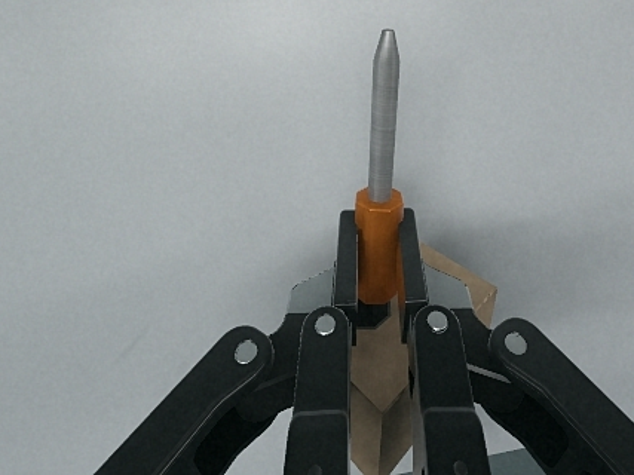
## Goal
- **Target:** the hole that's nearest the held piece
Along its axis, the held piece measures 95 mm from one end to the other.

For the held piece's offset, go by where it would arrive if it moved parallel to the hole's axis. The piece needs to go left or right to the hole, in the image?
Left
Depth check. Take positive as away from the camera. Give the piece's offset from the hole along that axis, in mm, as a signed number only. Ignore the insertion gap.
+3.6
